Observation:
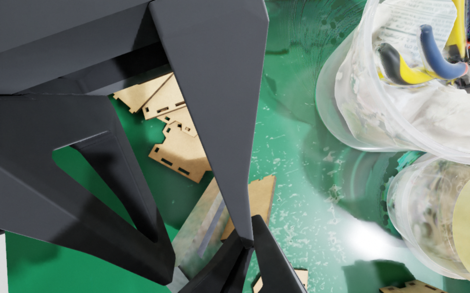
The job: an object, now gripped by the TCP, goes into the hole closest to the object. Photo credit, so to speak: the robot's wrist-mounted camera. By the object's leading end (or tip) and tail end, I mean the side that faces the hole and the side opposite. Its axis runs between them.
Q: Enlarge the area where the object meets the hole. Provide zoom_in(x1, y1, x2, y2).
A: zoom_in(150, 160, 280, 290)
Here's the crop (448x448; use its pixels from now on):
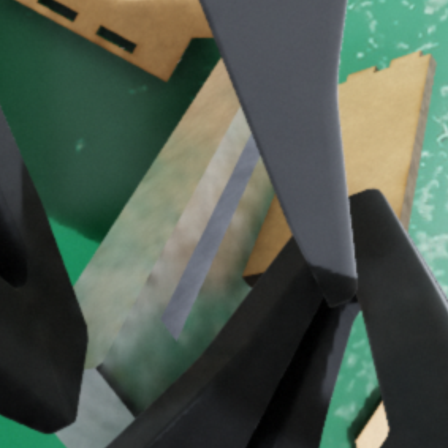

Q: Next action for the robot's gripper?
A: Tilt the object's tail end 3° to the far side, pivoting on its leading end. Roll it 2° clockwise, as seen from its tail end. Shift the object 17.4 mm to the near side. Then slide it straight in.

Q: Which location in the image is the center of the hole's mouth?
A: (233, 191)

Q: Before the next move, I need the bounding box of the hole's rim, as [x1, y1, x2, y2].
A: [160, 90, 281, 341]

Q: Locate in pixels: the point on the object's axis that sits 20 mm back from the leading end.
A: (369, 152)

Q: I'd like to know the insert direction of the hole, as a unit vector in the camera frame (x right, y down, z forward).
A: [-0.84, 0.36, 0.40]

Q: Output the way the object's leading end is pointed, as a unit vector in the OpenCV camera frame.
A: [-0.81, 0.37, 0.45]

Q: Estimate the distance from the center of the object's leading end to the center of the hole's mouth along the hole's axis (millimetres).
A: 2.2

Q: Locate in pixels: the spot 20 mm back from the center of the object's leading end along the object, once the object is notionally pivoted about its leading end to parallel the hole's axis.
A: (371, 151)

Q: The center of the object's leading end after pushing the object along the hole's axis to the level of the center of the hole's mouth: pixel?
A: (278, 178)

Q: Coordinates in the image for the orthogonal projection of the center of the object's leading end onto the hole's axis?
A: (243, 188)
